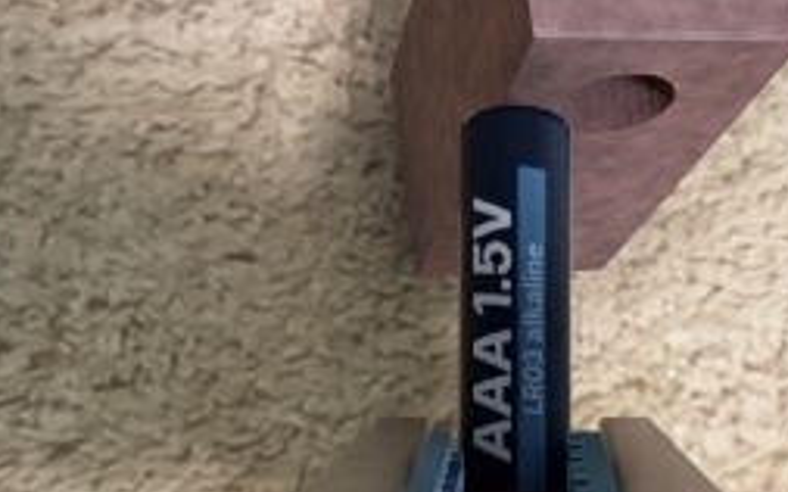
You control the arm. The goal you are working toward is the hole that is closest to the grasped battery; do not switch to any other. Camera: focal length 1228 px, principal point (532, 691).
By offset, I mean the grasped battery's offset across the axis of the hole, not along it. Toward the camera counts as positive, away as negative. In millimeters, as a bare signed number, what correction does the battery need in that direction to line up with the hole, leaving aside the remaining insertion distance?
-5.5

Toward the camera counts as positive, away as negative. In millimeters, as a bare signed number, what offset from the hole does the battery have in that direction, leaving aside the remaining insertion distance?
5.5

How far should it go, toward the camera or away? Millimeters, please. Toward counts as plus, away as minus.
-5.5 mm

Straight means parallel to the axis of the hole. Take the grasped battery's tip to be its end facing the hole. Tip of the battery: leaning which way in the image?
Right

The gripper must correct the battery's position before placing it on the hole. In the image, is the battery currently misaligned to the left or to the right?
To the left
